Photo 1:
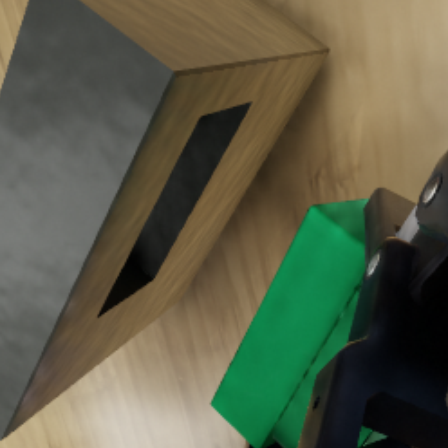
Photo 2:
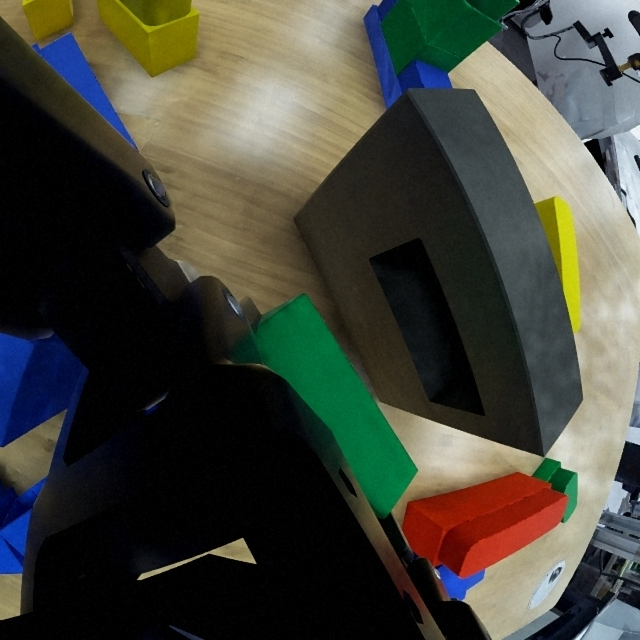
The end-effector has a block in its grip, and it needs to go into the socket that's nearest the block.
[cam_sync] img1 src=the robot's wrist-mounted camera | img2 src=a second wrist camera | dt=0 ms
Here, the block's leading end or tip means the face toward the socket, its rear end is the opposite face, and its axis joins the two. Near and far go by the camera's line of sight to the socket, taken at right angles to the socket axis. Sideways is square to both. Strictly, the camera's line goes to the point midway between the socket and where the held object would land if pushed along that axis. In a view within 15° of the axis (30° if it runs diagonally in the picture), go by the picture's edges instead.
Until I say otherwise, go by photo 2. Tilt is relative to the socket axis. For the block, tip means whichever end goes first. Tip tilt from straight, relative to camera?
15° away from the camera.
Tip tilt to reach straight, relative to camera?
15° toward the camera.
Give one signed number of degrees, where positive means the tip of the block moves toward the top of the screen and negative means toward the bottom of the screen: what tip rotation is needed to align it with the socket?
-13
